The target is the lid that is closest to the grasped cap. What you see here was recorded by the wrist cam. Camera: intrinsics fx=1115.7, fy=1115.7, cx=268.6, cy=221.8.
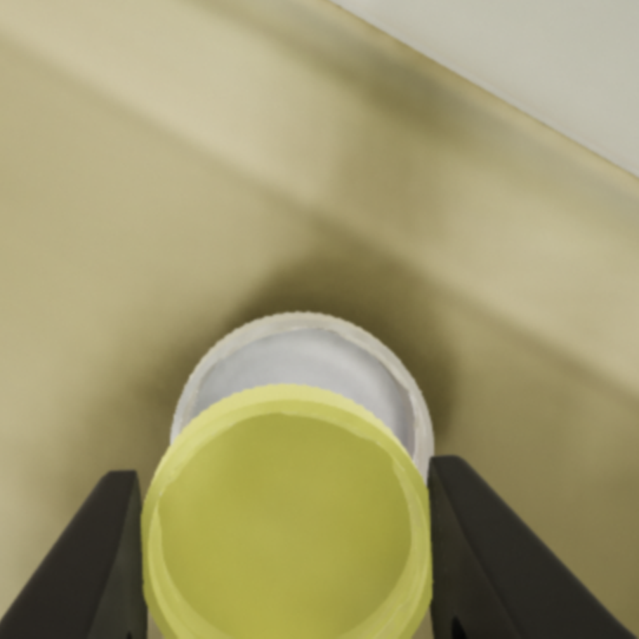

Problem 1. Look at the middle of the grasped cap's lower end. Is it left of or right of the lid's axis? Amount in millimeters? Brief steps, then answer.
Leading end at [285, 518], lid at [302, 451]
Gap along the axis ≈ 47.8 mm
Pushed straight in, it lands at [275, 422]
Its miss has a component of 27.2 px left
Scale that way ≈ 6.65 px/mm
Offset = 27.2 / 6.65 = 4.1 mm
Answer: 4.1 mm left
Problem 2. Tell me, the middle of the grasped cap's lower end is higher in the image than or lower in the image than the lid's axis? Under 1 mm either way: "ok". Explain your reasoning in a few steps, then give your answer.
Leading end at [285, 518], lid at [302, 451]
Gap along the axis ≈ 47.8 mm
Pushed straight in, it lands at [275, 422]
Its miss has a component of 28.7 px up in the image
Scale that way ≈ 6.6 px/mm
Offset = 28.7 / 6.6 = 4.3 mm
Answer: Higher
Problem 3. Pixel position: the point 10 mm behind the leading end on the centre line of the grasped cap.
[288, 548]
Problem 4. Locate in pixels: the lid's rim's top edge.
[302, 325]
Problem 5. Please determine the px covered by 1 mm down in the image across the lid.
6.6
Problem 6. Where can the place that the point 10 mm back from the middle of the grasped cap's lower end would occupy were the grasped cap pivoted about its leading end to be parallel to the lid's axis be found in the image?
[289, 549]
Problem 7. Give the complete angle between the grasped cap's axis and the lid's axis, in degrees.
0
